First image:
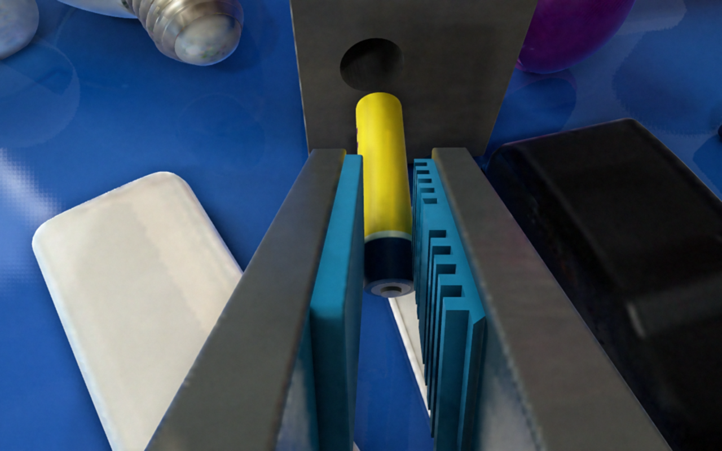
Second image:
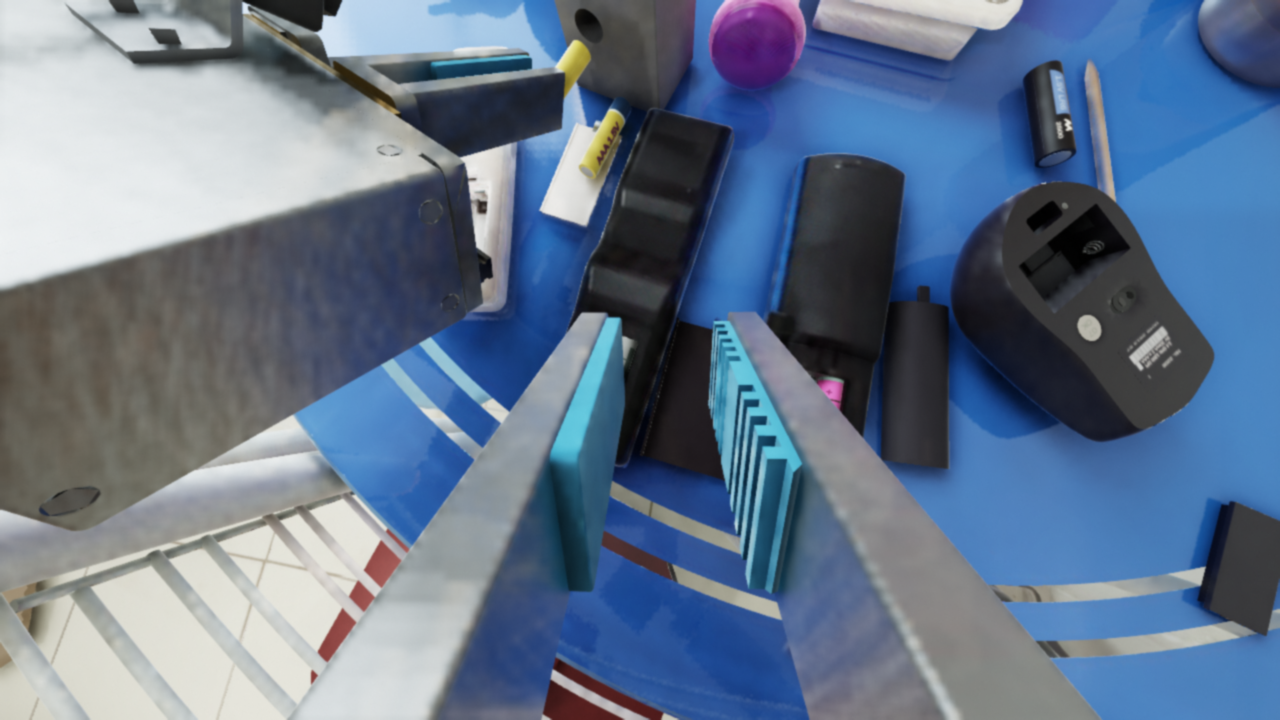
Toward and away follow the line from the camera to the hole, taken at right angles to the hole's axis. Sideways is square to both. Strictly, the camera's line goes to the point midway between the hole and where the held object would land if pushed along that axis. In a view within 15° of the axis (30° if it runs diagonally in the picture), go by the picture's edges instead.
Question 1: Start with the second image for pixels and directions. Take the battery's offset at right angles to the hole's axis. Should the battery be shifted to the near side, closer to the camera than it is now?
Yes

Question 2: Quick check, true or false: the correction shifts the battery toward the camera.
True

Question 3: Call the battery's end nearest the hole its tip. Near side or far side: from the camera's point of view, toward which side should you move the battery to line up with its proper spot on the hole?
Near side

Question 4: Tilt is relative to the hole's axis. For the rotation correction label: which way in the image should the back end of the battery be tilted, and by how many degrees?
Right, 1.9°

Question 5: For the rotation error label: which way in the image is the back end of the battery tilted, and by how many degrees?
Left, 1.9°

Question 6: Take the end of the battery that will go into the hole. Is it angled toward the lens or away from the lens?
Toward the lens

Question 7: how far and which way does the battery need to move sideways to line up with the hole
3 mm left

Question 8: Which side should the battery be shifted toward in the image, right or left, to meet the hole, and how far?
Left, 3 mm

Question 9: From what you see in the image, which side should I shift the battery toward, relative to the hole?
The left
